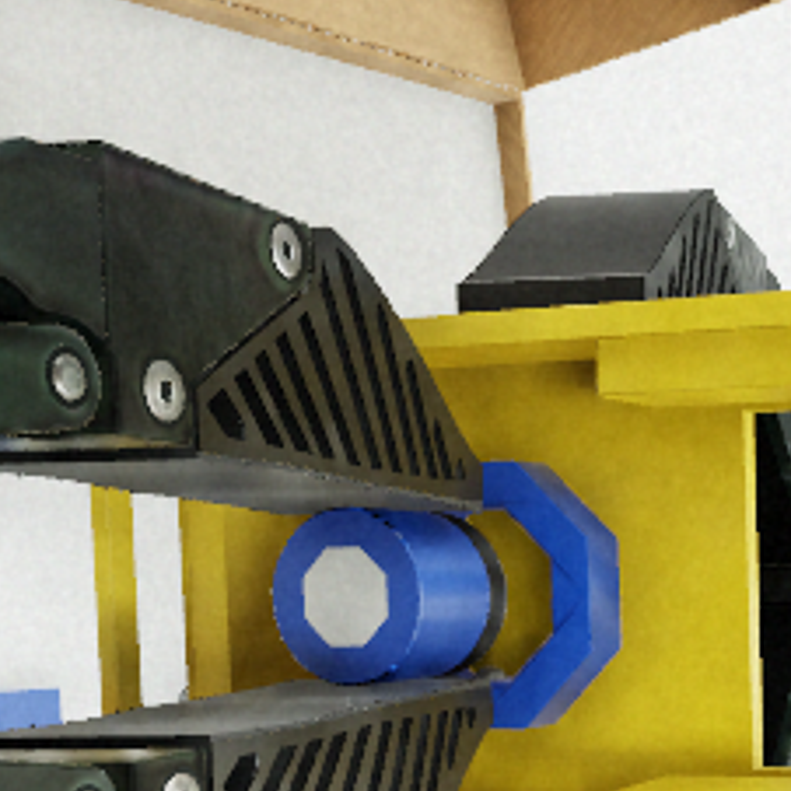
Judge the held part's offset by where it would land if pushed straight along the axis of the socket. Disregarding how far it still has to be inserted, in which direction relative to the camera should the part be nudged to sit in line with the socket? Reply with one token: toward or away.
toward
